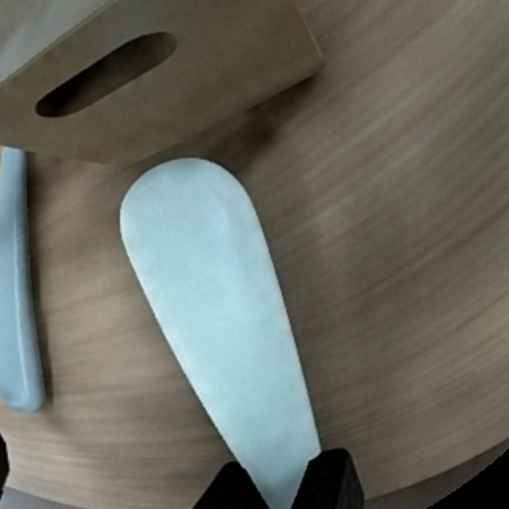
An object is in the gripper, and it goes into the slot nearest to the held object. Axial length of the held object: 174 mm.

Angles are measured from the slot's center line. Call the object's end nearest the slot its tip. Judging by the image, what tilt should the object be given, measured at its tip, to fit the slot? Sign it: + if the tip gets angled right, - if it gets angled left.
4°

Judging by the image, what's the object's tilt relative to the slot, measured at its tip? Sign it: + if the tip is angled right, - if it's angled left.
-4°

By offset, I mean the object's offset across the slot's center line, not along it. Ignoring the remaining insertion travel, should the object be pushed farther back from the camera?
No.

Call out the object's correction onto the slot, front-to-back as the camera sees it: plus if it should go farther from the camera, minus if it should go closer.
-17 mm

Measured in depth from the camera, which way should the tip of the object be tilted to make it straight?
Away from the camera
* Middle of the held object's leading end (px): [160, 164]
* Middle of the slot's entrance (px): [100, 80]
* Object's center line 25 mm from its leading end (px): [212, 301]
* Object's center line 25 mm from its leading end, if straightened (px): [202, 307]
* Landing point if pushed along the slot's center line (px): [147, 117]
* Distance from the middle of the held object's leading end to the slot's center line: 17 mm
